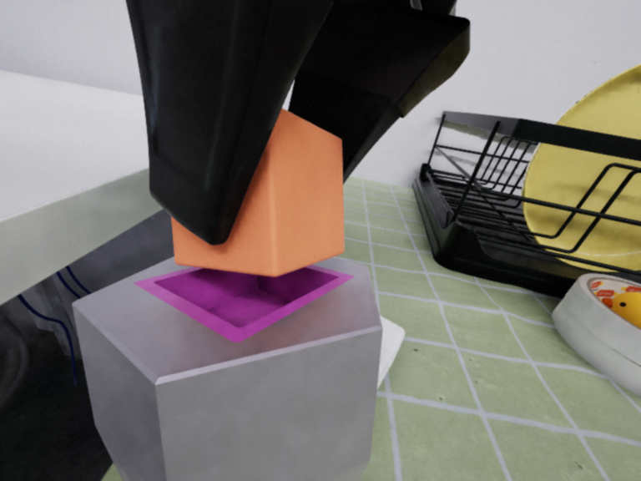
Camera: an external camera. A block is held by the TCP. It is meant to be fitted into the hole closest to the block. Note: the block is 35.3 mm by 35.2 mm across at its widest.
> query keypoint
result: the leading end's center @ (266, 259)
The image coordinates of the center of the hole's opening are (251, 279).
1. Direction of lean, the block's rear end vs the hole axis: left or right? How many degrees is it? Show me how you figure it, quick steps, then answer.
Leading end at (266, 259)
20 mm back along its center line: (263, 190)
If it were straight, that would be at (265, 190)
The difference has a component of 2.2 px left
At about 3.6 px/mm, that's 2.2 / 3.6 = 0.6 mm
Its rear end leans asin(0.6 / 20) = 2° that way, so its leading end points right
Answer: 2° left
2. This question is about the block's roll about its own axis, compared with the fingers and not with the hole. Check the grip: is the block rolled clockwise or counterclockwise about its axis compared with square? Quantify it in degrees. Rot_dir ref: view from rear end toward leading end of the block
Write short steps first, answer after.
Across its leading end, its midline runs from (225, 255) to (318, 263)
Square in the fingers, that would run from (225, 255) to (318, 263)
So it's rolled about 0°
Answer: 0°
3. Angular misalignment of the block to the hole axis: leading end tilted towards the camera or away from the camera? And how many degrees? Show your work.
If it were straight, the block would be seen about 73° from end-on
It's seen about 80° from end-on
Its rear end leans 80 - 73 = 7° away from the camera, so its leading end points towards the camera
Answer: 7° towards
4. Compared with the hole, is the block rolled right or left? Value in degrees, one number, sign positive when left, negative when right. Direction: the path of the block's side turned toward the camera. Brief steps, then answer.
Across its leading end, its midline runs from (225, 255) to (318, 263)
Matched to the hole, that would run from (229, 254) to (314, 264)
So it's rolled about 6° right
Answer: -6
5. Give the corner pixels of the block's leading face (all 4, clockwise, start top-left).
(173, 265), (261, 248), (345, 253), (276, 279)
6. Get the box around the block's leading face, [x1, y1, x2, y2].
[173, 248, 345, 279]
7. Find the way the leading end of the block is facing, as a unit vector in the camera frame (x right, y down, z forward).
[0.02, 0.99, 0.11]
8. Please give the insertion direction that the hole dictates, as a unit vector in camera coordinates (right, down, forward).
[-0.04, 0.97, 0.23]
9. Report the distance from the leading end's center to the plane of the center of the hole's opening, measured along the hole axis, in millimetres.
5.5
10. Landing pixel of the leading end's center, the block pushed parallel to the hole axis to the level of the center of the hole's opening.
(266, 276)
